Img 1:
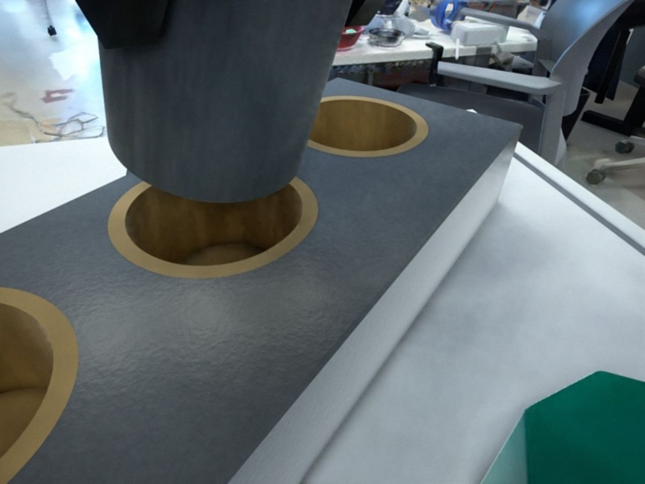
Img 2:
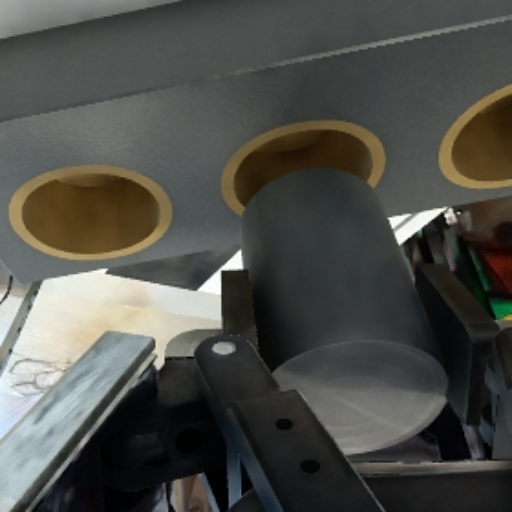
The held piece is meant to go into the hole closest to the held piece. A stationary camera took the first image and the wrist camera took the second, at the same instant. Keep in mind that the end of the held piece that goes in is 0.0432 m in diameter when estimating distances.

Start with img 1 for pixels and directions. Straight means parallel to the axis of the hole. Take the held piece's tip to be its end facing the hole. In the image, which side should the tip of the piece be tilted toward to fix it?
Right

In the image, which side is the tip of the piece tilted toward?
Left

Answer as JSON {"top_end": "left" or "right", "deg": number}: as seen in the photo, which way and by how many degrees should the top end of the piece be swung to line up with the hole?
{"top_end": "left", "deg": 11}

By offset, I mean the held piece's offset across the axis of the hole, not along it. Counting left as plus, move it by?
1.0 mm

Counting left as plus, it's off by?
-1.0 mm

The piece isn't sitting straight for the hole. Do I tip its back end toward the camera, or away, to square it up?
Away

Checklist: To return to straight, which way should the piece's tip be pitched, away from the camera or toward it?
The tip should be pitched 11° toward the camera.

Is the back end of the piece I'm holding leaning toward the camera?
Yes.
